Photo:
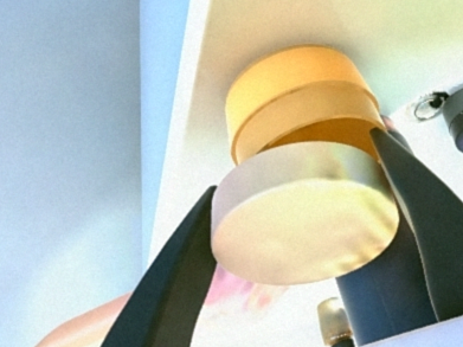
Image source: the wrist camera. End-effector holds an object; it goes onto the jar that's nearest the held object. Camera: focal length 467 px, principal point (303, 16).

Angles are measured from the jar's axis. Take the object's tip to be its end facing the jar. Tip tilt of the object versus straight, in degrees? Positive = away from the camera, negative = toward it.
+7°
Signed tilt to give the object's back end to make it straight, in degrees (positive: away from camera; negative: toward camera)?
+7°
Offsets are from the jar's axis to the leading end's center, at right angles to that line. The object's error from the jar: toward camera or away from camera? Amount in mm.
Away from camera, 3 mm.
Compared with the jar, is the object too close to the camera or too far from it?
Too far
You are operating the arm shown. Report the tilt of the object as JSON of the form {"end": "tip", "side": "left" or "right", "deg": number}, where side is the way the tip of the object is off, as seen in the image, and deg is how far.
{"end": "tip", "side": "right", "deg": 8}
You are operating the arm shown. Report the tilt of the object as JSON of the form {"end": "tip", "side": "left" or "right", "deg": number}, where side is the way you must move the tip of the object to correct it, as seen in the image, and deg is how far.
{"end": "tip", "side": "left", "deg": 8}
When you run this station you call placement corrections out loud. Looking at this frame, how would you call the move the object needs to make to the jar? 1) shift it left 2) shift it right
2
